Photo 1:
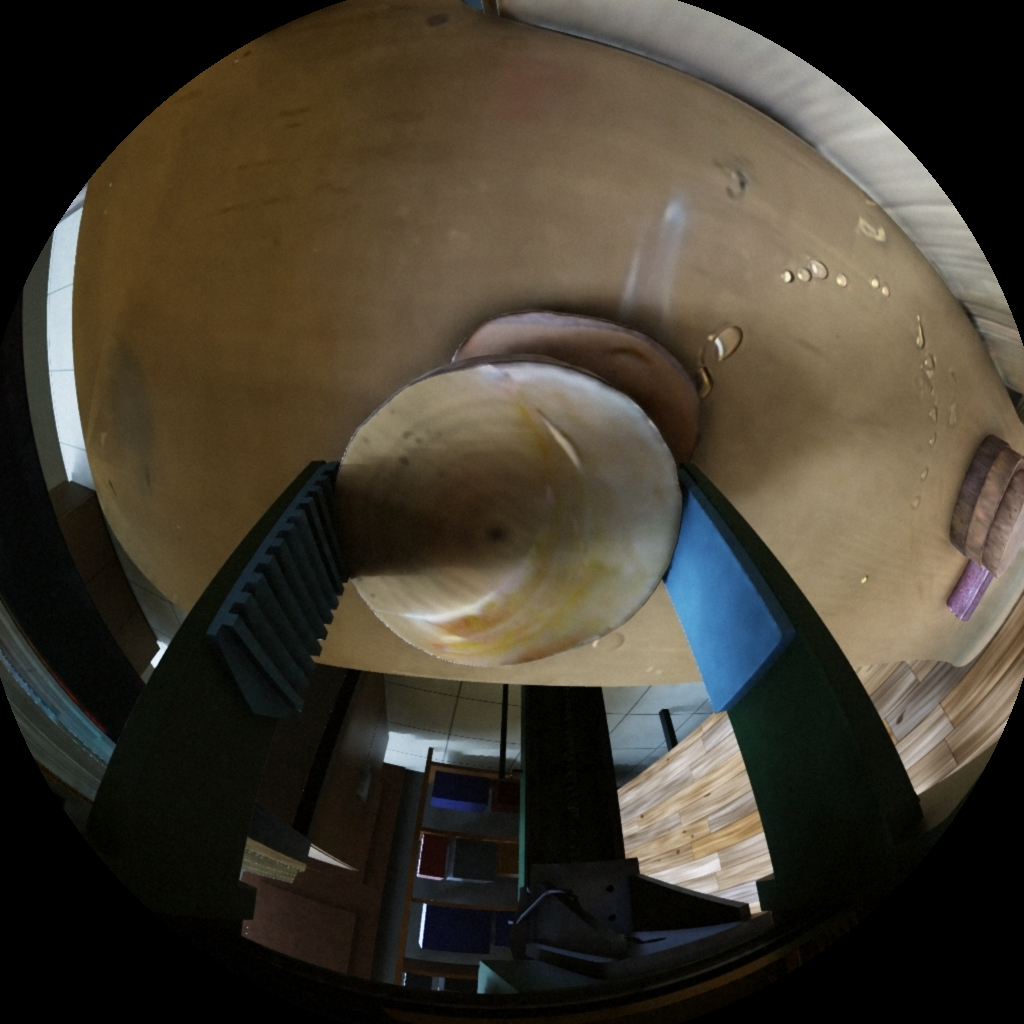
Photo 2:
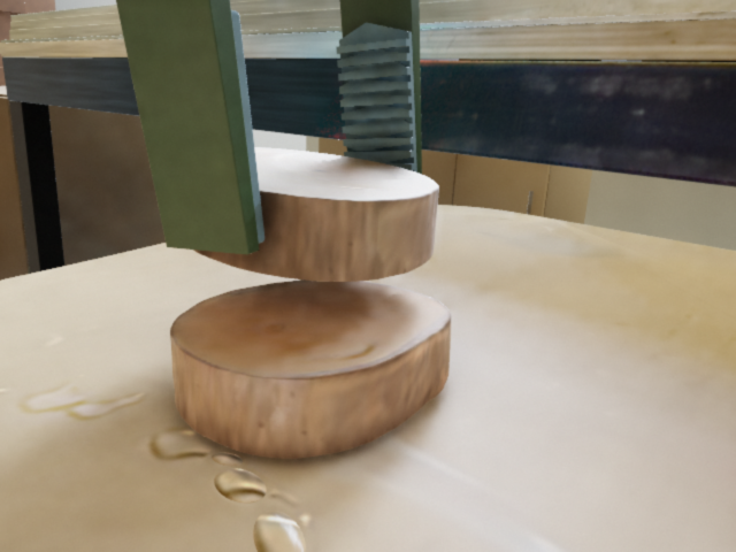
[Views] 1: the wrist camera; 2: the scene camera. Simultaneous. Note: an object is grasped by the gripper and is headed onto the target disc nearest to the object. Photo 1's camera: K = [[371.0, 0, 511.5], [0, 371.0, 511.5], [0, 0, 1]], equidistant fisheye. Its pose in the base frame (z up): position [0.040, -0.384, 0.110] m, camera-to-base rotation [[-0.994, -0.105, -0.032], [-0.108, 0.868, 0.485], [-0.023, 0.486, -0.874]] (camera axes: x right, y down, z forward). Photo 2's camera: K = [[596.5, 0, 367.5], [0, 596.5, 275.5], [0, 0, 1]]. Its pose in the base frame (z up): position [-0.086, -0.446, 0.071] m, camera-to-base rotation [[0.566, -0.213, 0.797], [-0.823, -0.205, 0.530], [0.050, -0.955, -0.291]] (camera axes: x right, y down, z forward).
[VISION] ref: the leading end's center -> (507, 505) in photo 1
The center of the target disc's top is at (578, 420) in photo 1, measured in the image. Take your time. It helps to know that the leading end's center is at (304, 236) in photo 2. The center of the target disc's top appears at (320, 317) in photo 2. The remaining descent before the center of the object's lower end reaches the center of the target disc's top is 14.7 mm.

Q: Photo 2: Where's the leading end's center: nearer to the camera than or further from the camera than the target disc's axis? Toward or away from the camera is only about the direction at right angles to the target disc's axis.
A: Further

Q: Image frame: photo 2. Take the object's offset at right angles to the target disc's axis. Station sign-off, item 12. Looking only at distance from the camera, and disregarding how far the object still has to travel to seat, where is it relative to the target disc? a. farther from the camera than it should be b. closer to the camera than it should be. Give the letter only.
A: a

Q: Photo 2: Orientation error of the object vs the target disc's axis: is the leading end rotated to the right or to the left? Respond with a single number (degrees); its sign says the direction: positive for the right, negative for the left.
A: -3.7

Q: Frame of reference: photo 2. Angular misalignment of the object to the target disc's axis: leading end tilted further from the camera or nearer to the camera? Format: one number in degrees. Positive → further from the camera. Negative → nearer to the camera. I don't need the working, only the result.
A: 2.0

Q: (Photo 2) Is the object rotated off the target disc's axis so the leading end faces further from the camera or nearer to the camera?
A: Further
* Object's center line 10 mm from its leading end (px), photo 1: (506, 524)
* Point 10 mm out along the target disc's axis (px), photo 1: (584, 431)
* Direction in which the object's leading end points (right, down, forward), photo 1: [0.03, -0.42, 0.91]
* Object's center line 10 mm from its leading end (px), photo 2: (307, 200)
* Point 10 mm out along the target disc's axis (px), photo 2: (321, 279)
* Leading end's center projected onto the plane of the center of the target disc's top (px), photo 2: (303, 286)
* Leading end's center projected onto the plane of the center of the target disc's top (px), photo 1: (509, 480)
